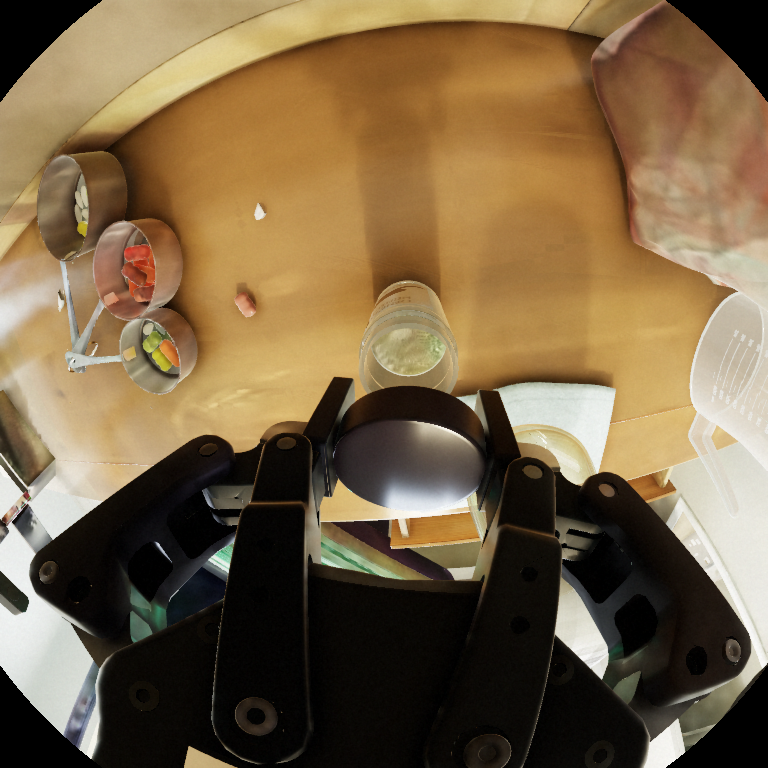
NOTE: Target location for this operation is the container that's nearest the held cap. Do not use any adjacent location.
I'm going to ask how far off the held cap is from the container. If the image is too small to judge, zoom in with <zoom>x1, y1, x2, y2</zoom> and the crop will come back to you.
<zoom>230, 260, 510, 540</zoom>
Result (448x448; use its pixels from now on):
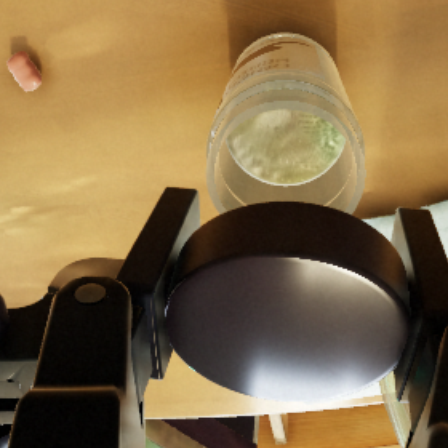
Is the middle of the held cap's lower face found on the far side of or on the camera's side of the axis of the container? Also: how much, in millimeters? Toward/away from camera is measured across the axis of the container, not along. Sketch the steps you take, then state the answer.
Leading end at [290, 290], container at [285, 178]
Gap along the axis ≈ 34.2 mm
Pushed straight on, it lands at [289, 205]
Its miss has a component of 27.3 px away from the camera
Scale that way ≈ 3.7 px/mm
Offset = 27.3 / 3.7 = 7.4 mm
Final answer: far side, 7.4 mm
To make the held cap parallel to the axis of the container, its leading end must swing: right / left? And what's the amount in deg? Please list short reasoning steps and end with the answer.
Leading end at [290, 290]
10 mm back along its center line: [286, 333]
If it were straight, that would be at [290, 325]
The difference has a component of 3.8 px left
At about 5.72 px/mm, that's 3.8 / 5.72 = 0.7 mm
Its rear end leans asin(0.7 / 10) = 4° that way, so its leading end points right
Final answer: left, 4 degrees
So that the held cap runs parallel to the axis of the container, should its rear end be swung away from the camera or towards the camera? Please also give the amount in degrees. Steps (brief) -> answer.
Leading end at [290, 290]
10 mm back along its center line: [286, 333]
If it were straight, that would be at [290, 325]
The difference has a component of 8.3 px away from the camera
At about 4.23 px/mm, that's 8.3 / 4.23 = 2.0 mm
Its rear end leans asin(2.0 / 10) = 12° that way, so its leading end points towards the camera
Final answer: towards, 12 degrees
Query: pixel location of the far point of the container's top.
[285, 246]
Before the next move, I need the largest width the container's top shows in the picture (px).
160 px
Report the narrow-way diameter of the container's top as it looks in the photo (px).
143 px
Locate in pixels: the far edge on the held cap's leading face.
[290, 356]
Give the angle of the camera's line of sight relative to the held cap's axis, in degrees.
49 degrees
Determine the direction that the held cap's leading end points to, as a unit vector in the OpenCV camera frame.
[0.13, -0.62, 0.77]
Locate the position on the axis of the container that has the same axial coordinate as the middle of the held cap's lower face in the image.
[285, 258]
